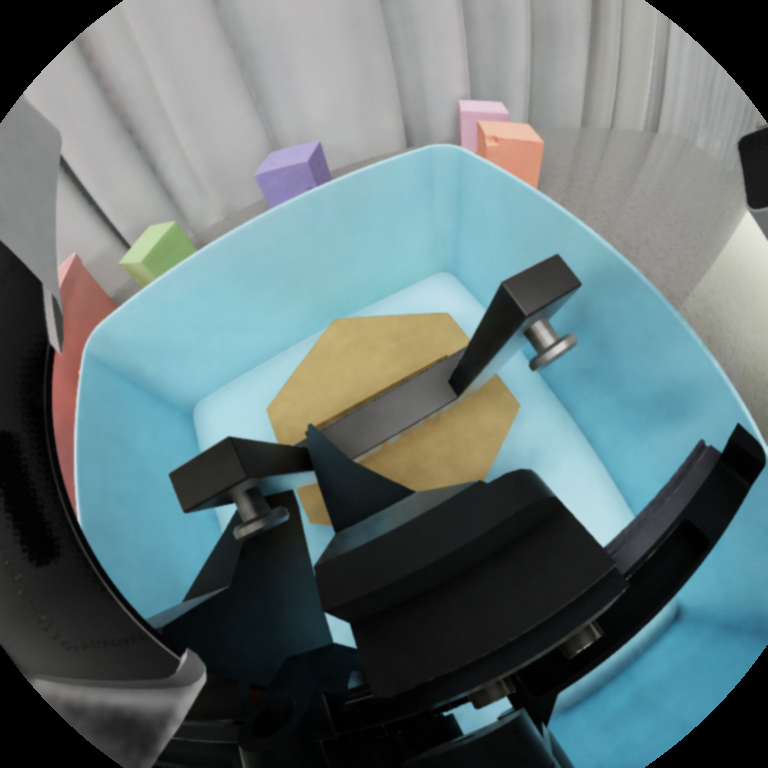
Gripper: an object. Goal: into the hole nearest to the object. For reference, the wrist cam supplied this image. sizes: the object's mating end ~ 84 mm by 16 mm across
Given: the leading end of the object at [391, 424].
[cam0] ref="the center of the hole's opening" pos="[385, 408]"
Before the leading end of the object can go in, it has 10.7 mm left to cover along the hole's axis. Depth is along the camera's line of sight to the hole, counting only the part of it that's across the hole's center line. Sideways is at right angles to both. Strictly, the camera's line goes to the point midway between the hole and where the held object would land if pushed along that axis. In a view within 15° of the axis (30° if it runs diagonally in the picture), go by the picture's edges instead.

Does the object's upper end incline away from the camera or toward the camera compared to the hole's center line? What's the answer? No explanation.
toward
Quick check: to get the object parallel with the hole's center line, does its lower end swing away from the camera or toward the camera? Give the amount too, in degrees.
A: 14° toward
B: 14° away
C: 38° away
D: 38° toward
A
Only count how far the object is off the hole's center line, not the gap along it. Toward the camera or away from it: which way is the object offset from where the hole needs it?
Toward
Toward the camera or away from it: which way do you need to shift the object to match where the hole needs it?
Away
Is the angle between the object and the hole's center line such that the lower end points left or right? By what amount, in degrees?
0°
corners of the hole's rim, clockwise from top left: [304, 431], [447, 354], [468, 384], [319, 466]
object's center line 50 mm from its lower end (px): [386, 408]
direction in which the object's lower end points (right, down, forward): [0.06, 0.23, 0.97]
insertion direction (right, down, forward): [0.15, 0.43, 0.89]
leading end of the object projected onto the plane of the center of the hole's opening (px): [394, 430]
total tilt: 14°
